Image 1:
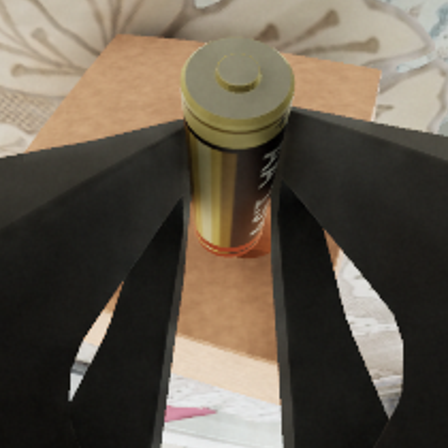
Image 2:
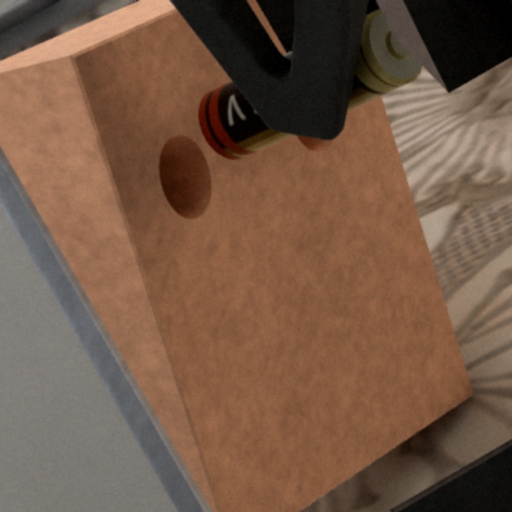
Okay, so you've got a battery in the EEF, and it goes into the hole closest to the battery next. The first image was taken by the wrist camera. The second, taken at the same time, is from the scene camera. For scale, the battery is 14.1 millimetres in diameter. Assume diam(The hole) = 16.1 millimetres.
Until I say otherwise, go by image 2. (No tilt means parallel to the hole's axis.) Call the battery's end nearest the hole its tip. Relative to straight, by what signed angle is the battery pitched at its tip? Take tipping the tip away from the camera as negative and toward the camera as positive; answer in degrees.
-12°
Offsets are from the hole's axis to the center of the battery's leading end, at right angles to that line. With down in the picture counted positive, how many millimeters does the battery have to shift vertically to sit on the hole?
7.9 mm
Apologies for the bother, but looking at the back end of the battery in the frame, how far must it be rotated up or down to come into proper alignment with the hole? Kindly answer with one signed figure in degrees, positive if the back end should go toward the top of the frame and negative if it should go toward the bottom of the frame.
-8°
